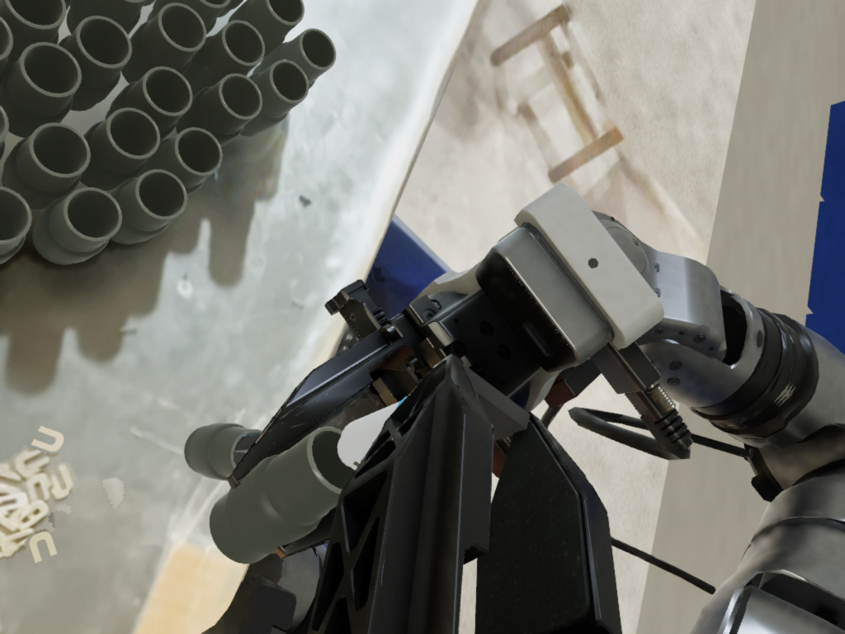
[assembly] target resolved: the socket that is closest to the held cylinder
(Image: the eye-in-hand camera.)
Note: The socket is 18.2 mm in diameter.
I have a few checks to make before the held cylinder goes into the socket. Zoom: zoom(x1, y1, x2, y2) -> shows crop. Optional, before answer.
zoom(270, 400, 400, 530)
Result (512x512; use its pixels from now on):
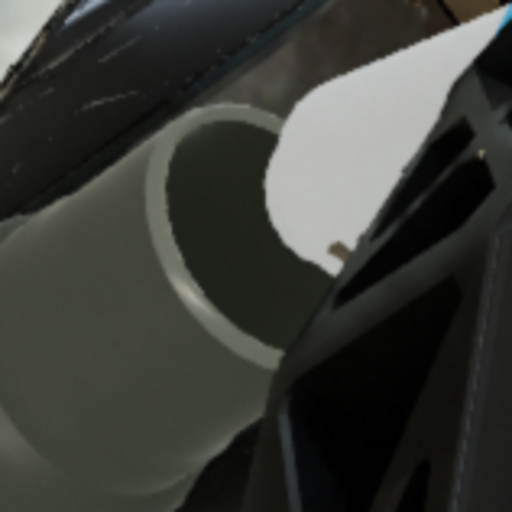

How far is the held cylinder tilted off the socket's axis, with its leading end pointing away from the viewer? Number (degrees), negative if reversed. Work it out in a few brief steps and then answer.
If it were straight, the held cylinder would be seen about 50° from end-on
It's seen about 35° from end-on
Its back end leans 50 - 35 = 15° toward the viewer, so its leading end points away from the viewer
=> +15

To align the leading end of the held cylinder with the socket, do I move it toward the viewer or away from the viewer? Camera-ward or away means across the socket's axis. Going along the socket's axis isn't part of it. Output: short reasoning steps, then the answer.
Leading end at (324, 195), socket at (271, 230)
Gap along the axis ≈ 4.4 mm
Pushed straight in, it lands at (286, 222)
Its miss has a component of 16.3 px away from the viewer
Scale that way ≈ 9.35 px/mm
Offset = 16.3 / 9.35 = 1.7 mm
=> Toward

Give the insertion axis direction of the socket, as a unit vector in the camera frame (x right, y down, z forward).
[-0.68, 0.55, 0.48]

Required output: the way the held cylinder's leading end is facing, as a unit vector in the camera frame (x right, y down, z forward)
[-0.62, 0.34, 0.71]

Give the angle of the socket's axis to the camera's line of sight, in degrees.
49°
